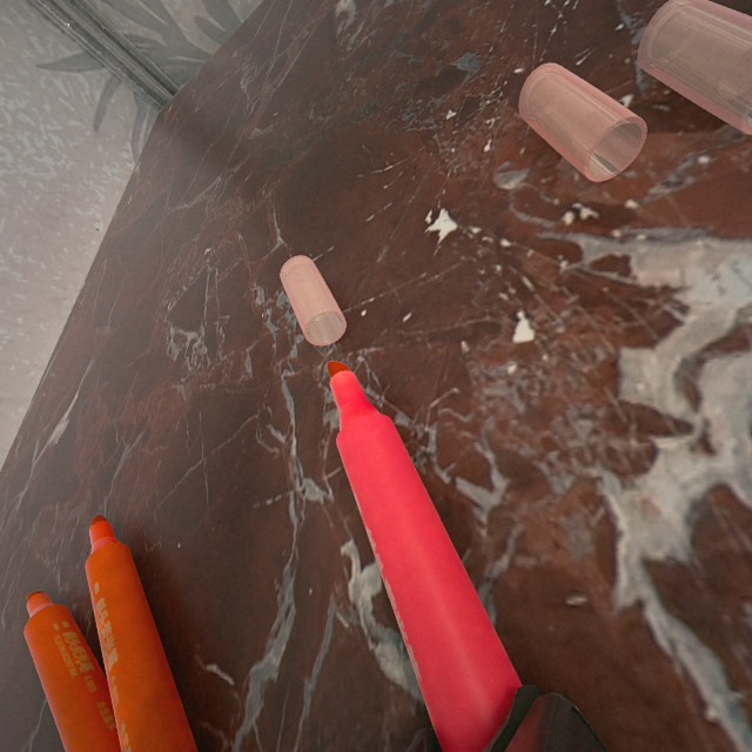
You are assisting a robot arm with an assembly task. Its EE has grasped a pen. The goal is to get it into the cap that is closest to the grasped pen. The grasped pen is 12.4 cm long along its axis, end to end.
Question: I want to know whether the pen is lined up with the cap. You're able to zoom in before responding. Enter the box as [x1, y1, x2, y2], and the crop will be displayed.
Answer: [230, 300, 400, 470]
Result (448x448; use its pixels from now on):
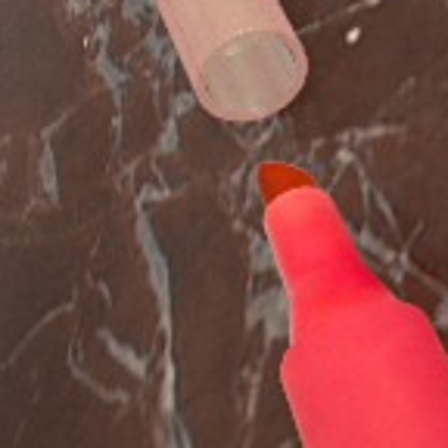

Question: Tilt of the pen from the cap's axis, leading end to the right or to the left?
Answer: right

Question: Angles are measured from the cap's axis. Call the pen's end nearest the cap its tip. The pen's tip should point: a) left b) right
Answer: a

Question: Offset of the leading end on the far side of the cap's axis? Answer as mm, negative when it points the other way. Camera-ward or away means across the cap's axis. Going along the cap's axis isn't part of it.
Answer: -3

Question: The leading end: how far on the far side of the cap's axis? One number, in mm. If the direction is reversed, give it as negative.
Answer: -3

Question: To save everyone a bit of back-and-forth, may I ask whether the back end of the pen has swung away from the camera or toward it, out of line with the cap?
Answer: Toward

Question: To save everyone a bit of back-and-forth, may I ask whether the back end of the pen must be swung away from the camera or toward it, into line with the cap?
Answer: Away
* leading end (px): [279, 169]
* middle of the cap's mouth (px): [252, 77]
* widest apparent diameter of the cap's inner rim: 92 px
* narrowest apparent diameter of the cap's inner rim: 69 px
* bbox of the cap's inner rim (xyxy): [207, 39, 296, 113]
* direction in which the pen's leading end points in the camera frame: [-0.34, -0.67, 0.66]
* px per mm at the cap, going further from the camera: 6.1
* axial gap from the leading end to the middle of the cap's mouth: 19 mm
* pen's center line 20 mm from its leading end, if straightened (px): [342, 305]
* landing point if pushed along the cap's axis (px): [231, 66]
